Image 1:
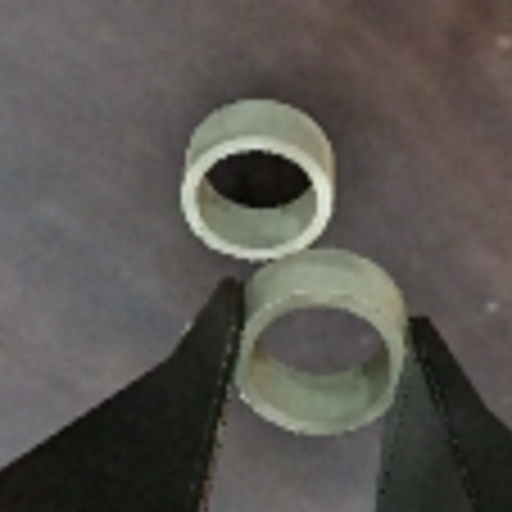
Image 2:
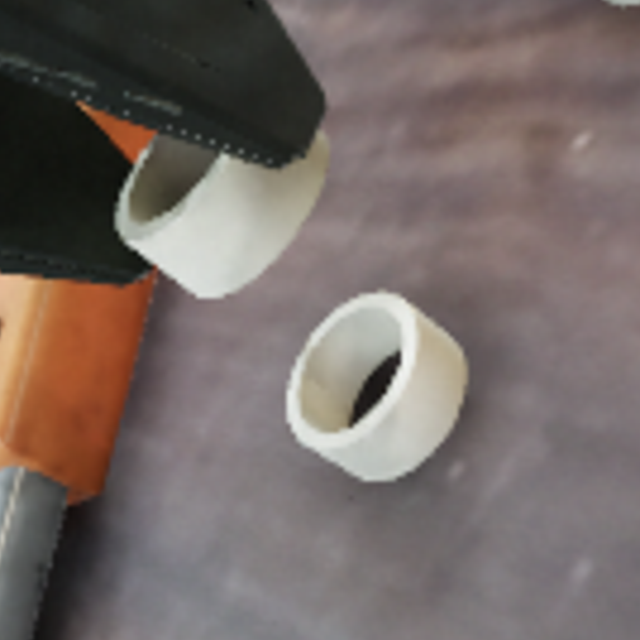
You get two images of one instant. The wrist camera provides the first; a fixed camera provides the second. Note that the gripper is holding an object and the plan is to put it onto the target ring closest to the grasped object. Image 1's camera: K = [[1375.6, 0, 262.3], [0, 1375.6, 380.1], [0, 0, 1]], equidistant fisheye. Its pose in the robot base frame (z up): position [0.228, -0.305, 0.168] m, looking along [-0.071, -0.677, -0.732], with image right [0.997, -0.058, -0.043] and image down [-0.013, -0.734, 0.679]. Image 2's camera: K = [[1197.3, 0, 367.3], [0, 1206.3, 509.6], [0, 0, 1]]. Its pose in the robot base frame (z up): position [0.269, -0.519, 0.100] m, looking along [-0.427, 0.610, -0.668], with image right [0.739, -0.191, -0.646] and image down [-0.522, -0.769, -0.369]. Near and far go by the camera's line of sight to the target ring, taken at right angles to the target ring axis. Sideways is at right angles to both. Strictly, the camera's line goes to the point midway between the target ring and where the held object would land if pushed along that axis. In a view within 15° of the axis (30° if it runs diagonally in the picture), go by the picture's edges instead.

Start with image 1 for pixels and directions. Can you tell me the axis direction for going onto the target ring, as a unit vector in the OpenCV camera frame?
[0.04, -0.68, 0.73]

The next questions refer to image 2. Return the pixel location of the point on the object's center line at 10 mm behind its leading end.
(184, 152)

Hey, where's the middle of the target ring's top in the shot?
(348, 369)

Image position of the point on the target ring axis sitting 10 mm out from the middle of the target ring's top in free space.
(292, 330)

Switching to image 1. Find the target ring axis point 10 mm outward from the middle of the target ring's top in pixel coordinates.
(253, 244)

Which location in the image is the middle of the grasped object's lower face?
(321, 319)

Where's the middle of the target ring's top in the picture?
(256, 200)

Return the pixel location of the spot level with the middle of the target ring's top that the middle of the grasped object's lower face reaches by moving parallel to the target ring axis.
(323, 203)

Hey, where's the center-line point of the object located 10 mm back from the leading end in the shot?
(320, 365)

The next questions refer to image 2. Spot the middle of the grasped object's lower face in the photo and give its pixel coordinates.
(257, 213)

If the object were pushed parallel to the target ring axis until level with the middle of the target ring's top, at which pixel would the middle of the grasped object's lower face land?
(407, 327)

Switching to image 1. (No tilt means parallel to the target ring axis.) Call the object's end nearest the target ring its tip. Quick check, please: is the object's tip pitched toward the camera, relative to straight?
No

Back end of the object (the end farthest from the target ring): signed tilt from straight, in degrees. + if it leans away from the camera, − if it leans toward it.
-6.9°
